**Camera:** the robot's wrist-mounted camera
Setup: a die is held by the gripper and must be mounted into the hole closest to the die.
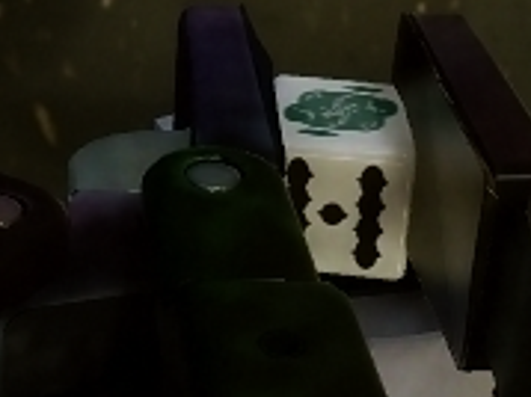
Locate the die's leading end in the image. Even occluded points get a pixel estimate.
[331, 237]
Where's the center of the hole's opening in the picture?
[328, 258]
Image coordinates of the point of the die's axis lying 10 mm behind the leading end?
[338, 159]
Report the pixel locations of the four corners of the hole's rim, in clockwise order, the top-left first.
[232, 236], [366, 224], [432, 282], [287, 296]
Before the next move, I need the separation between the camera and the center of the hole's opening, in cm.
18.3 cm
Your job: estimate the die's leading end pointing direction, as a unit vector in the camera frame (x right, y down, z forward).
[0.01, 0.89, 0.46]
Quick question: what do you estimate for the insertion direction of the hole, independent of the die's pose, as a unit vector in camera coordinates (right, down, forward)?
[-0.01, 0.96, 0.29]
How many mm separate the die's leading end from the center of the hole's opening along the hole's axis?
4.6 mm
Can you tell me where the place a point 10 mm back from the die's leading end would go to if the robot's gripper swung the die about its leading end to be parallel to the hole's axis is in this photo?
[337, 152]
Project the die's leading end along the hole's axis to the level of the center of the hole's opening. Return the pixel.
[329, 274]
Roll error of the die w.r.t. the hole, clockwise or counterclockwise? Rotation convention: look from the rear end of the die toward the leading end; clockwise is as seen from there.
clockwise
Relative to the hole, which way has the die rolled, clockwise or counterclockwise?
clockwise
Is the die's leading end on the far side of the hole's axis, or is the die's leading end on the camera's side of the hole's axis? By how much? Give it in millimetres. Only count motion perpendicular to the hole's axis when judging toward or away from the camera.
4.6 mm to the camera's side
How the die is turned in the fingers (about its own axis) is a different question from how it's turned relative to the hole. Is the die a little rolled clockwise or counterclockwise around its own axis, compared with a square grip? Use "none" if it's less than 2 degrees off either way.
clockwise
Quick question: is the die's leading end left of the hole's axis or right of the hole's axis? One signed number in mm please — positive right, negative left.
0.2
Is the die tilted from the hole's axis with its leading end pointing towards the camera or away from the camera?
away
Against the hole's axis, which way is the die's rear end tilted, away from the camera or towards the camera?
towards
